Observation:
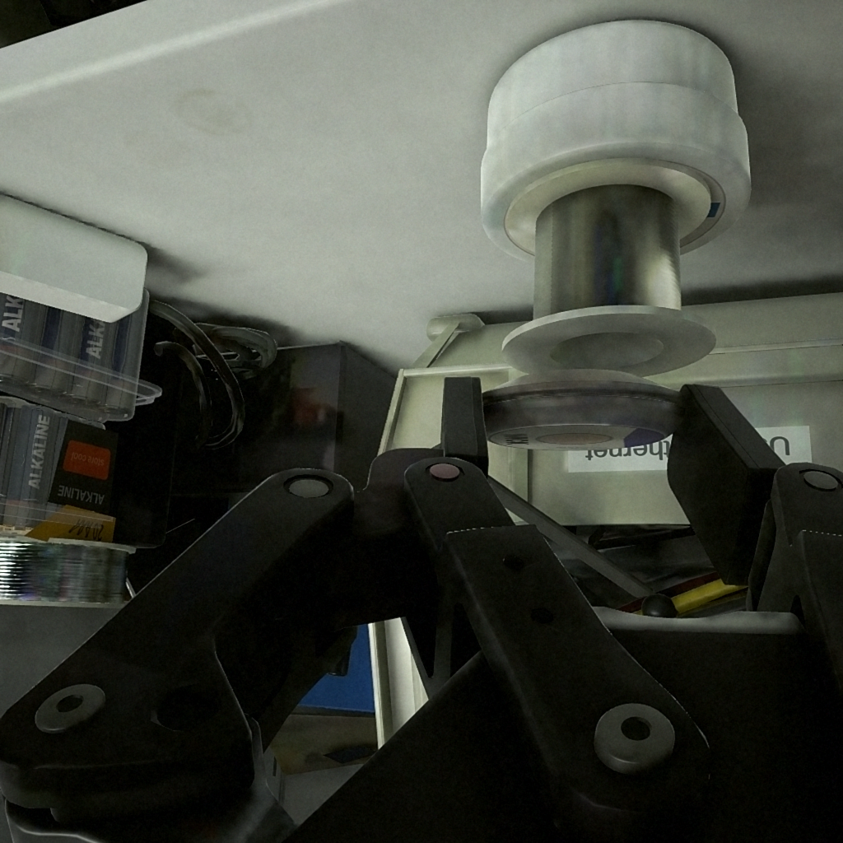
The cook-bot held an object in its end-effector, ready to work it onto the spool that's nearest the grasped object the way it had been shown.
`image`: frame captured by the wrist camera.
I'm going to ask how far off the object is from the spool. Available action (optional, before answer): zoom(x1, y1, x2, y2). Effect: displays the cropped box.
zoom(310, 140, 780, 610)
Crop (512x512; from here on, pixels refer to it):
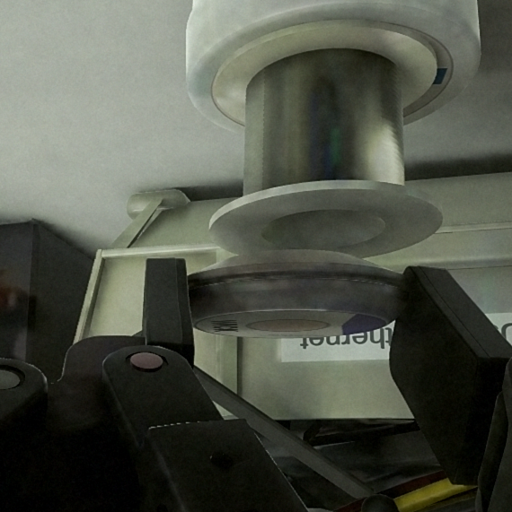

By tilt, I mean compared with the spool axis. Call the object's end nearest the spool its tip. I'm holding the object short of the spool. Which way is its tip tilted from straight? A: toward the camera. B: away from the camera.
A

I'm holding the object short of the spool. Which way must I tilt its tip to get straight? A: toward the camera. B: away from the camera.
B

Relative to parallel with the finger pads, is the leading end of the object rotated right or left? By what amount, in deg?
Left, 1°

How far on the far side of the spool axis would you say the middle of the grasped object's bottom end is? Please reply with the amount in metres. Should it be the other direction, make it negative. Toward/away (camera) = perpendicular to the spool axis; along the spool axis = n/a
-0.003

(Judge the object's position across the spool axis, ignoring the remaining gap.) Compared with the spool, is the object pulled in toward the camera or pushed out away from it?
Pulled in
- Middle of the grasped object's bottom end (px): (289, 265)
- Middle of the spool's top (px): (322, 231)
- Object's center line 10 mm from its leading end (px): (289, 318)
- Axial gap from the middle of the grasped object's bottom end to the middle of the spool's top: 0.008 m
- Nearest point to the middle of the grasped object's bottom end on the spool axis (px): (323, 270)
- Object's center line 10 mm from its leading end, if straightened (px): (289, 317)
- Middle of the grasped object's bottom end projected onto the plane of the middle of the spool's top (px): (288, 226)
